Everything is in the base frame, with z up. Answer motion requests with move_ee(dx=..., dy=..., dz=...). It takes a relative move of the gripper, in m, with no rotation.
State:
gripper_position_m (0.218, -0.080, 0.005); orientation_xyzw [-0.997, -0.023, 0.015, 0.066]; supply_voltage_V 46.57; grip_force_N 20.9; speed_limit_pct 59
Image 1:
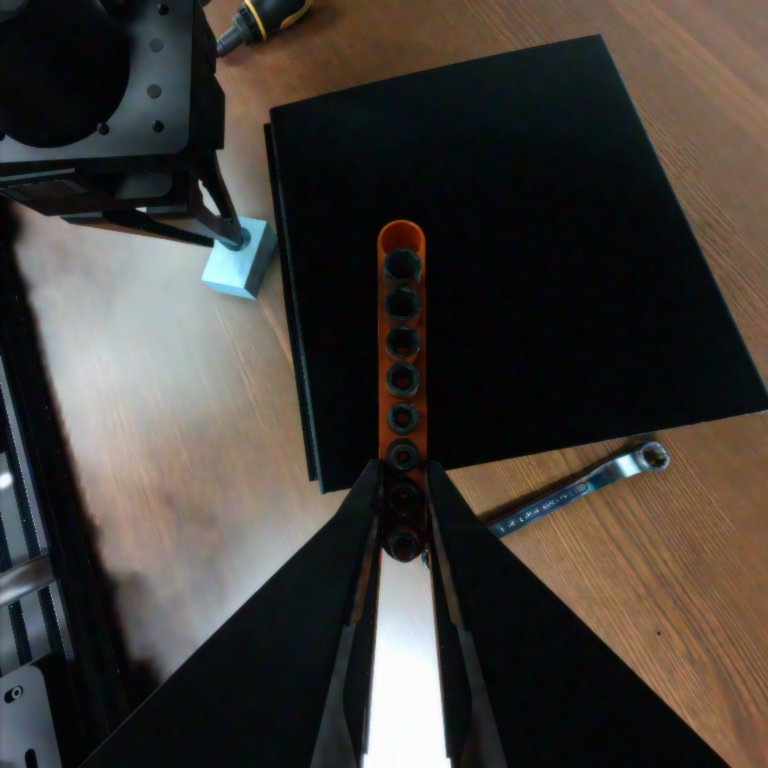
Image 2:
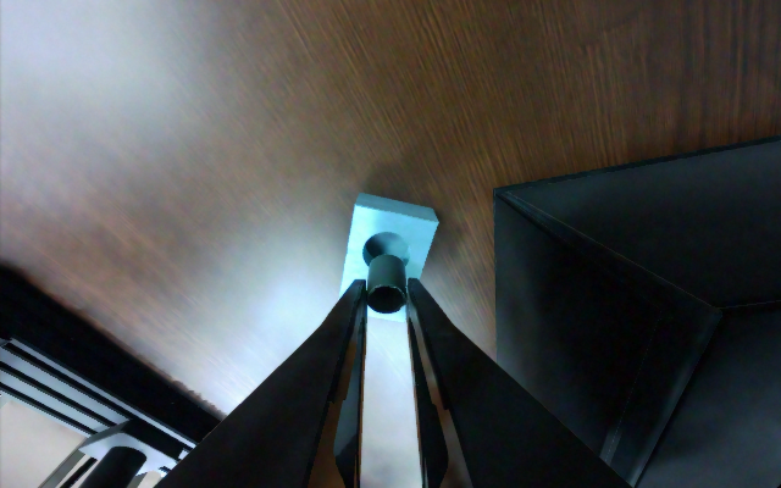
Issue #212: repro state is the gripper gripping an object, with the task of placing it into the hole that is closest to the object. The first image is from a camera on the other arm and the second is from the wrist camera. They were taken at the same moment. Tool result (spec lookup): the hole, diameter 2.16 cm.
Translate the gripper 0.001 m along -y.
move_ee(dx=0.000, dy=-0.001, dz=0.000)
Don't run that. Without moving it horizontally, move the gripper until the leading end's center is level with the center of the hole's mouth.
move_ee(dx=0.000, dy=0.000, dz=-0.004)
